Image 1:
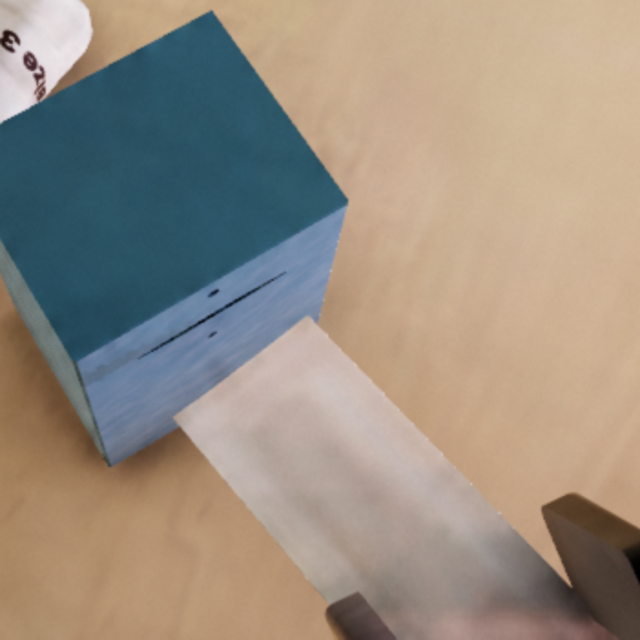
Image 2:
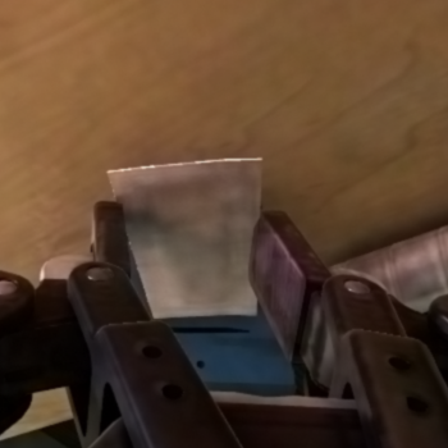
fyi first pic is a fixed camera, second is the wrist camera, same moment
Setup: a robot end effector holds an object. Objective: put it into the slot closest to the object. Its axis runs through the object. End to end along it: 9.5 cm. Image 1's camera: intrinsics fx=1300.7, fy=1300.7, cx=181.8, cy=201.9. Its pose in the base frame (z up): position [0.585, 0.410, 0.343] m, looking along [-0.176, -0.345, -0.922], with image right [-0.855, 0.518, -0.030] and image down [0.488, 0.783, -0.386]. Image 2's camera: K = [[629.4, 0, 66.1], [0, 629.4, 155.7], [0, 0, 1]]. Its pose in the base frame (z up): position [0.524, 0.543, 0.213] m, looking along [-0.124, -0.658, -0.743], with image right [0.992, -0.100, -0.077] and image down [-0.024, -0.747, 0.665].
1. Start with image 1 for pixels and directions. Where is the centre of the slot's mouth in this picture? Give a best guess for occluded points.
(212, 314)
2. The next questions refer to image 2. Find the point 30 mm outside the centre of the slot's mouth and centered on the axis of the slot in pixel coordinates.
(201, 280)
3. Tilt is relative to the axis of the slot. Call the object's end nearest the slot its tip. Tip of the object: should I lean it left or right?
Left.
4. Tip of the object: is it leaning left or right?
Right.
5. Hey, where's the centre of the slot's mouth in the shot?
(198, 330)
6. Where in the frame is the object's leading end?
(204, 316)
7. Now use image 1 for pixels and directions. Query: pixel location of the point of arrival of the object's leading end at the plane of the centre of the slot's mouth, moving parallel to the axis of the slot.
(207, 313)
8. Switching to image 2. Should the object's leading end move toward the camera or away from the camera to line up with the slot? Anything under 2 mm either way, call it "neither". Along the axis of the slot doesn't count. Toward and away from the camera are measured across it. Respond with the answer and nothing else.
away
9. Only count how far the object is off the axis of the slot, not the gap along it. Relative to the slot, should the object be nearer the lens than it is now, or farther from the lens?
Farther
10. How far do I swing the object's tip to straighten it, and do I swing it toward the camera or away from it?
14°, toward the camera
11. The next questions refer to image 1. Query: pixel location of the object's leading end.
(241, 366)
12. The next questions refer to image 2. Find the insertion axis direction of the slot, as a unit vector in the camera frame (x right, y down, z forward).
[0.10, 0.75, 0.66]
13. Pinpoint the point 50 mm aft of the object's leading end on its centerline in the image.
(195, 252)
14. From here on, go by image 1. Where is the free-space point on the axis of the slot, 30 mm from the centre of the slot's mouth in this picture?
(290, 434)
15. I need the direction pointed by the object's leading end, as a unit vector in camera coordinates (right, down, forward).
[-0.59, -0.62, 0.52]
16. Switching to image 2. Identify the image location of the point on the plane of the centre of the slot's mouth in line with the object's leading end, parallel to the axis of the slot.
(202, 337)
